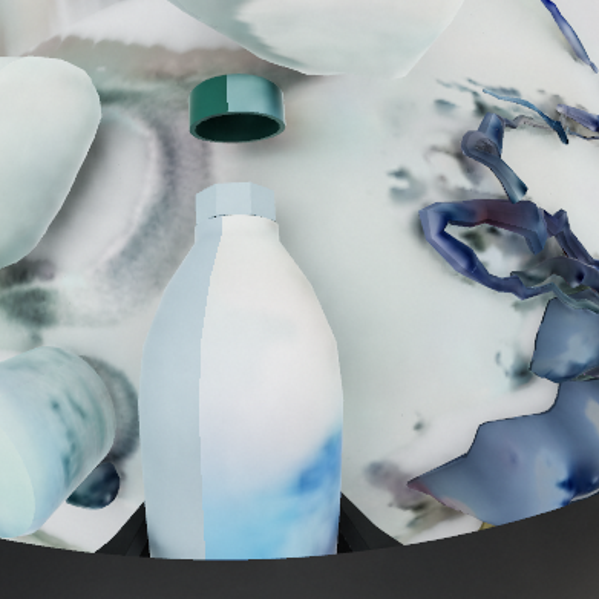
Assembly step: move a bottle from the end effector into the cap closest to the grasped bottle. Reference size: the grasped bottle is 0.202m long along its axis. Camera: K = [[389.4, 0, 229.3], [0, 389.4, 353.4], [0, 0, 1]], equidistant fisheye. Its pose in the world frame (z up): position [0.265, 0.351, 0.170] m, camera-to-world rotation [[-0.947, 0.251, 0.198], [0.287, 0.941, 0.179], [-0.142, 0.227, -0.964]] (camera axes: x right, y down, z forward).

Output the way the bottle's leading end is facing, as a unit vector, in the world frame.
[-0.23, -0.95, -0.20]

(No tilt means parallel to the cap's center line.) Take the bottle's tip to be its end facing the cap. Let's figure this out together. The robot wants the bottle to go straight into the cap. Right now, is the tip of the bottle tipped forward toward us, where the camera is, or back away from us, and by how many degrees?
Back away from us, 12 degrees.

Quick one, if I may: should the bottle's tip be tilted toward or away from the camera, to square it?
Toward

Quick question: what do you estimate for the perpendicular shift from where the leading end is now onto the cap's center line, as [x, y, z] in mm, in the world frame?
[-2.0, 0.5, 2.8]

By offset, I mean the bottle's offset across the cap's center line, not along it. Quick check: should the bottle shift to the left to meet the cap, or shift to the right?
It should shift to the right.

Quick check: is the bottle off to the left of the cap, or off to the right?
It's off to the left.

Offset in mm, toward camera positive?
-3.0 mm

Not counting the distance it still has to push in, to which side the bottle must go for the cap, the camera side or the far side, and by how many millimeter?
To the camera side, 3.0 mm.

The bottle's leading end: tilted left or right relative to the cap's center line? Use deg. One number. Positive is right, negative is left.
1

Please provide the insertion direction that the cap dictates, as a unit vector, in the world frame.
[-0.25, -0.97, 0.00]

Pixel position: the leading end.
(235, 197)

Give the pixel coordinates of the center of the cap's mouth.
(237, 129)

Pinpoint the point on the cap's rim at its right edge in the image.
(280, 128)

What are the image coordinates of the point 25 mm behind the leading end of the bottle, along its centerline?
(237, 265)

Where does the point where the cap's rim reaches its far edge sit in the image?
(237, 141)

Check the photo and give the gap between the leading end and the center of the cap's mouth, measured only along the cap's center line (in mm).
25.3 mm

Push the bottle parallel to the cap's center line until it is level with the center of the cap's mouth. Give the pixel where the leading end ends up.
(232, 132)

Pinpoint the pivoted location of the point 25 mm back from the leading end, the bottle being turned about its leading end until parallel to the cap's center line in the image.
(238, 266)

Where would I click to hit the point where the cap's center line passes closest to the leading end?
(240, 195)

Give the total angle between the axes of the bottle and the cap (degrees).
12°
